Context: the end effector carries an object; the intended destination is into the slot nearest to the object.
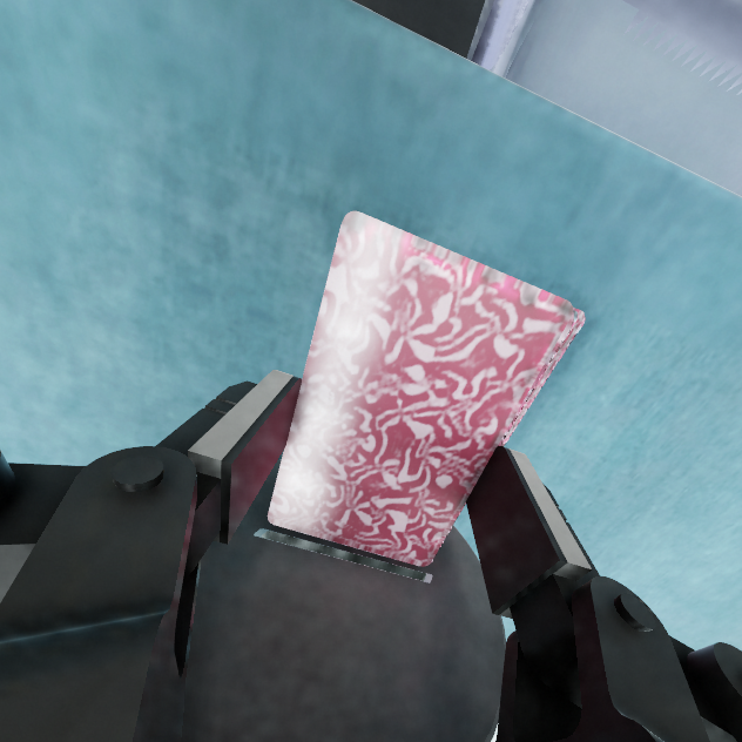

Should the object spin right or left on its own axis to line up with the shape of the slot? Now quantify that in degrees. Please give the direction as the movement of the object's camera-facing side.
0 deg

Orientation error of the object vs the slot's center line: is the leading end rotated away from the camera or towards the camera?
towards

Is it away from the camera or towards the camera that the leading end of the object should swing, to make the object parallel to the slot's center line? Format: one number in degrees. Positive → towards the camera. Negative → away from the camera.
-5

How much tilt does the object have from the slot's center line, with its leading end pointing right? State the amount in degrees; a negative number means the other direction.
0

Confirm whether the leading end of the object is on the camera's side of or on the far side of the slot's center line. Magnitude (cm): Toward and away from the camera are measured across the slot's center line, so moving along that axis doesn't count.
0.0 cm
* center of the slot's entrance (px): (347, 556)
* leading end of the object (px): (350, 546)
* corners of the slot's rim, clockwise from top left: (265, 529), (426, 573), (427, 582), (260, 537)
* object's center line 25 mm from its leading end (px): (375, 489)
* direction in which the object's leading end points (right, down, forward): [-0.35, 0.87, 0.36]
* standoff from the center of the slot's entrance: 0.5 cm
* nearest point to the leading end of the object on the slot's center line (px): (351, 546)
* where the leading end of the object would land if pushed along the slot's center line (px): (346, 556)
